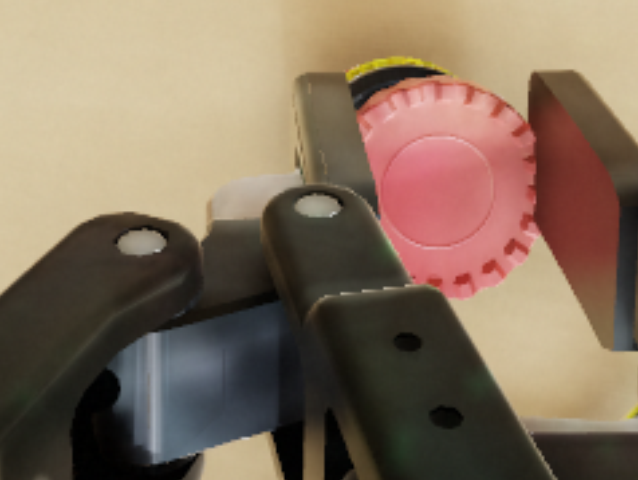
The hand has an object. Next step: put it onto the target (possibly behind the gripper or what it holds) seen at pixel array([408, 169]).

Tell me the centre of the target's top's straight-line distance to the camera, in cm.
18.6 cm
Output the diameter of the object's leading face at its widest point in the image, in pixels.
219 px
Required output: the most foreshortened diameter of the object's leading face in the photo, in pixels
211 px
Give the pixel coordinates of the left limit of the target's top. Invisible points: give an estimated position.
[303, 169]
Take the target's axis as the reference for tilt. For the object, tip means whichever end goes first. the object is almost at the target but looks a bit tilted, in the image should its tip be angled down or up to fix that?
its tip should be angled down.
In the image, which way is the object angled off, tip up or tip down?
Tip up
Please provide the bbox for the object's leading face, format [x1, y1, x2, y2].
[324, 74, 541, 289]
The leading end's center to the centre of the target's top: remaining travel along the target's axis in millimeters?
Unclear from nearly end-on: probably 2 to 22 mm. A side view would settle it.
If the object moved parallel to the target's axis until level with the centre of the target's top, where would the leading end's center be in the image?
[424, 178]
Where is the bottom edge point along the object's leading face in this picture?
[431, 289]
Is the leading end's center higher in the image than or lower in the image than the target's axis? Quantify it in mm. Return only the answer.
lower, 1.4 mm
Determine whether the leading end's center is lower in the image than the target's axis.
yes
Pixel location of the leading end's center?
[433, 182]
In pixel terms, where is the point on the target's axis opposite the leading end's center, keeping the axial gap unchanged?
[416, 172]
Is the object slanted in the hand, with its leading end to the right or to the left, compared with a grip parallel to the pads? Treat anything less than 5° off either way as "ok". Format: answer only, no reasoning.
ok
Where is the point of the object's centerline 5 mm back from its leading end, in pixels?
[440, 193]
